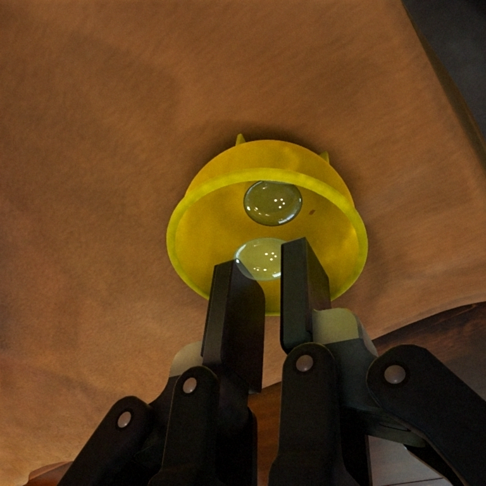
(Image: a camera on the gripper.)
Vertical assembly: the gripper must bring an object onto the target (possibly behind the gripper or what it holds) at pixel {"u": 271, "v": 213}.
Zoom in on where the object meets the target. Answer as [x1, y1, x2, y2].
[190, 180, 330, 320]
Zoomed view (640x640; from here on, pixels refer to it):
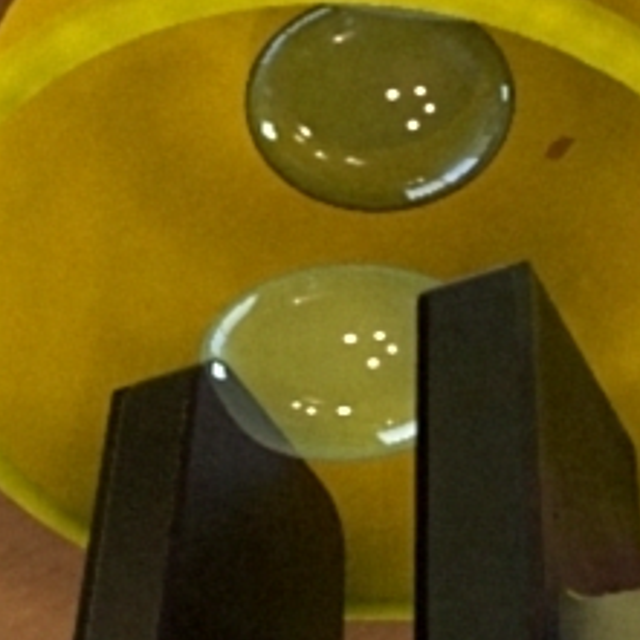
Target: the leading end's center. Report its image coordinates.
(345, 330)
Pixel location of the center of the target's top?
(375, 153)
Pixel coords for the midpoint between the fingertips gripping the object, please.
(378, 412)
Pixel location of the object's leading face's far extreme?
(338, 405)
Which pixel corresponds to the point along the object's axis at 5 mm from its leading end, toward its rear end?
(348, 390)
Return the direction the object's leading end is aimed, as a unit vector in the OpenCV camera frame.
[-0.01, -0.82, 0.58]
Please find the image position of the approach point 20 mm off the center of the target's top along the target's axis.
(364, 345)
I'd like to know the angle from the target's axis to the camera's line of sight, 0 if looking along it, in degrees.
40
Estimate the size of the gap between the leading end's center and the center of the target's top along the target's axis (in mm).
14
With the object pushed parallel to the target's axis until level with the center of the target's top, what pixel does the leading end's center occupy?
(354, 195)
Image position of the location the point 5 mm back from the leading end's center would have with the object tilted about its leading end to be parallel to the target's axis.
(341, 381)
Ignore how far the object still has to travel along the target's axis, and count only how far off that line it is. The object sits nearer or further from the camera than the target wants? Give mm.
Further, 4 mm.
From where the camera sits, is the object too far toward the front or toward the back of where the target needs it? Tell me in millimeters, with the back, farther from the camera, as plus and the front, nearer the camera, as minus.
+4 mm
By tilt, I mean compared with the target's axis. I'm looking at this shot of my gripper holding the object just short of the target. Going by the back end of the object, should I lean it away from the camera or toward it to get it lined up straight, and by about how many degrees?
Toward the camera, 11°
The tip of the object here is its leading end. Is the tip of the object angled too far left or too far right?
Too far left
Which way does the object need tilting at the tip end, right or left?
Right
